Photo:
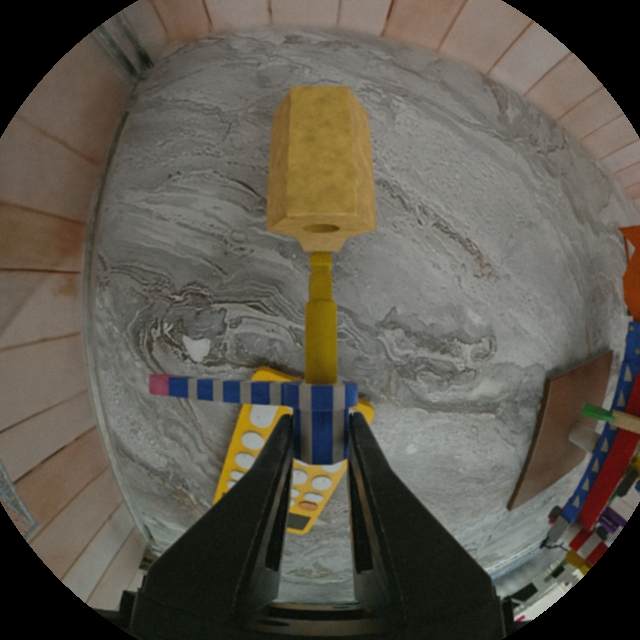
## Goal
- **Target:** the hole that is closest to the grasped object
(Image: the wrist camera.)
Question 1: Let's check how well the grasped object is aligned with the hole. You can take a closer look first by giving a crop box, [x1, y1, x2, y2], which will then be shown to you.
[230, 200, 410, 380]
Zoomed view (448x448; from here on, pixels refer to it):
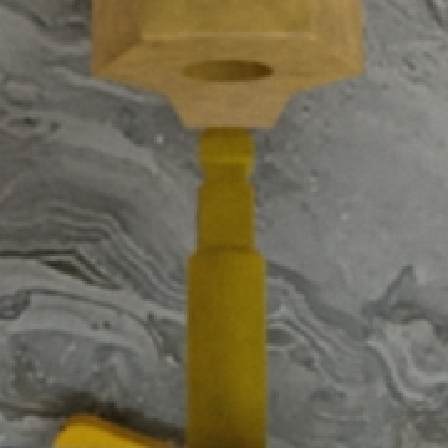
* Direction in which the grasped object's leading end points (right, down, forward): [0.00, -0.99, 0.16]
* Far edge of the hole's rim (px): (227, 82)
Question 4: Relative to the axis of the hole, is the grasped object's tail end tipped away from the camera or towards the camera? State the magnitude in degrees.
Towards, 16°
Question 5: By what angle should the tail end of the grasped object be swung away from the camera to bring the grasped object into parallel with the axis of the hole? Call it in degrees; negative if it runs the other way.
16
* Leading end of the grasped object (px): (225, 133)
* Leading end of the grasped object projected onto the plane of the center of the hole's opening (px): (225, 76)
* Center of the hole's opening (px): (227, 71)
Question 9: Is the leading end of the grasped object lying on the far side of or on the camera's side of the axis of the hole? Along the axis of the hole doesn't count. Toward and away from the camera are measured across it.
Far side
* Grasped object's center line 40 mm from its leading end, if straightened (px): (227, 377)
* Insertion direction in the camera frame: [-0.01, -0.99, -0.12]
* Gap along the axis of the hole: 9.6 mm
